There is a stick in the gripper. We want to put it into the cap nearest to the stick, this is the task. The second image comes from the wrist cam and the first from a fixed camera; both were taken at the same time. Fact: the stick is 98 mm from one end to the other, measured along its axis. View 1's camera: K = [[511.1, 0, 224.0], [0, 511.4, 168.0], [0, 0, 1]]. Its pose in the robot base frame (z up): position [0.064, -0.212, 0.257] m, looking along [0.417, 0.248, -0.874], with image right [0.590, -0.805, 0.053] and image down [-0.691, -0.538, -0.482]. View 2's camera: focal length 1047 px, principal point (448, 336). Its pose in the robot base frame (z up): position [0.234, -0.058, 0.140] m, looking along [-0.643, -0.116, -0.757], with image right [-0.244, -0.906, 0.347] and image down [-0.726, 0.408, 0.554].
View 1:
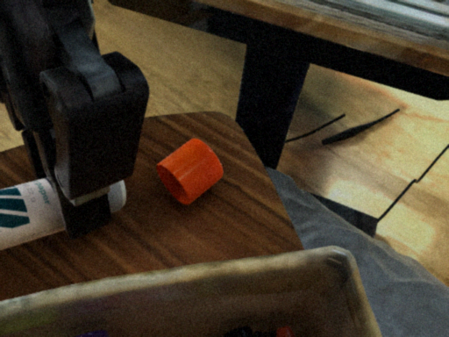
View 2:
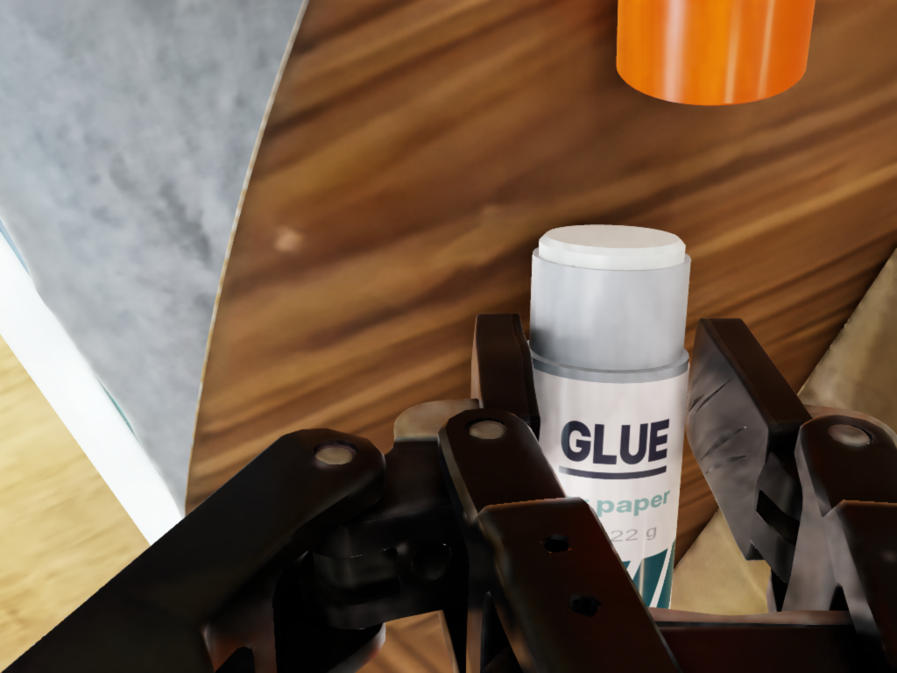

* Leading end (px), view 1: (117, 186)
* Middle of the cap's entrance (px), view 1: (172, 184)
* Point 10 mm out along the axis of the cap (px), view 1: (158, 196)
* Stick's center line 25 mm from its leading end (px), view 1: (71, 199)
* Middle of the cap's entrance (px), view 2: (709, 64)
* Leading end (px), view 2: (612, 234)
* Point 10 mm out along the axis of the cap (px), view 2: (705, 126)
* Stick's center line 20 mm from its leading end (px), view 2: (605, 358)
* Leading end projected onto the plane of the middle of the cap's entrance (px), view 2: (614, 98)
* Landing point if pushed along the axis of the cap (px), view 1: (151, 160)
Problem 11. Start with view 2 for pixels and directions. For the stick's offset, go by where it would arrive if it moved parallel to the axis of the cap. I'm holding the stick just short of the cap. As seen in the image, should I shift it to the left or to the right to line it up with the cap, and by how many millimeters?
To the right, 13.3 mm
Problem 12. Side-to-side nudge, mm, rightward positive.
13.3 mm
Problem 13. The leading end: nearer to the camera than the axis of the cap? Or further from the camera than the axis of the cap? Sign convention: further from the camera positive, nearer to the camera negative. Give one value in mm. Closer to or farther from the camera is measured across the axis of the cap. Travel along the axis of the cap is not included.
-11.5
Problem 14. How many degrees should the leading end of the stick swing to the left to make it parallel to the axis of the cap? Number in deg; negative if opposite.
1
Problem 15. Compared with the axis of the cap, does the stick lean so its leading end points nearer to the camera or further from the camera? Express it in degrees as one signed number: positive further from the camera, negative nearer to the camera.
23
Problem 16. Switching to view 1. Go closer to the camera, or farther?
Closer.
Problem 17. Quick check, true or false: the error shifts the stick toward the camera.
False
